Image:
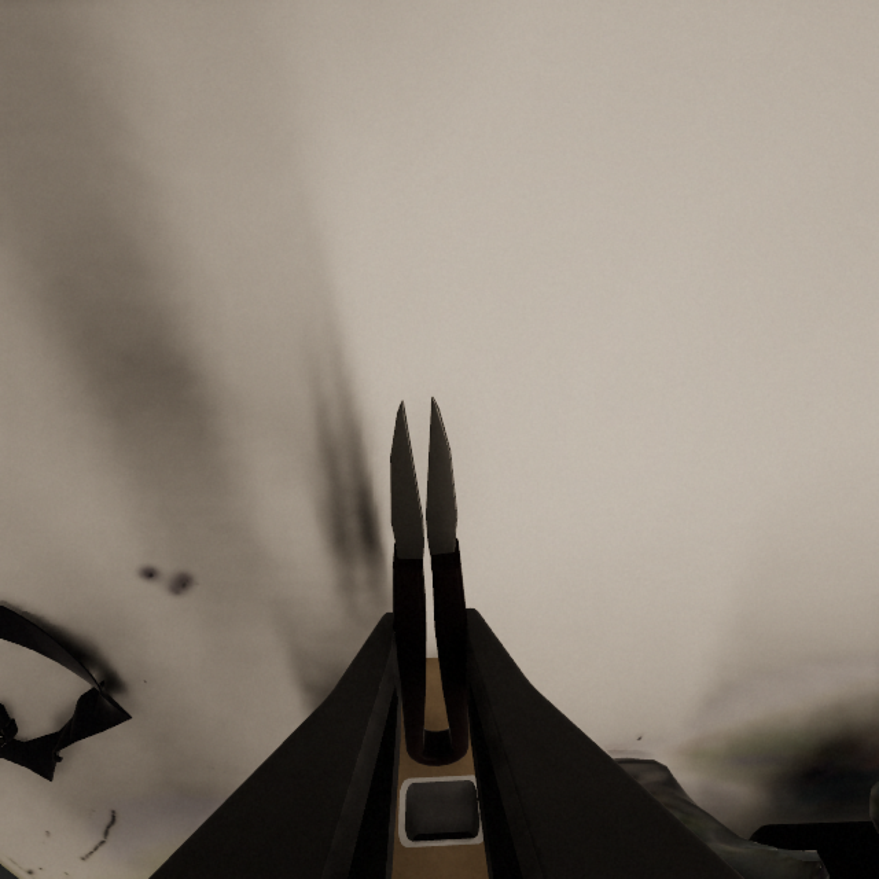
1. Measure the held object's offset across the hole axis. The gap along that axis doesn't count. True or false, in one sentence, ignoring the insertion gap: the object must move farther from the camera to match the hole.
False, it must not move farther from the camera.
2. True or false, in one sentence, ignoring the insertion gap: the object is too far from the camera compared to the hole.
True, it is too far from the camera.
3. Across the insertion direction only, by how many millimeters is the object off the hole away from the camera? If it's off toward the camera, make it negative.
+2 mm
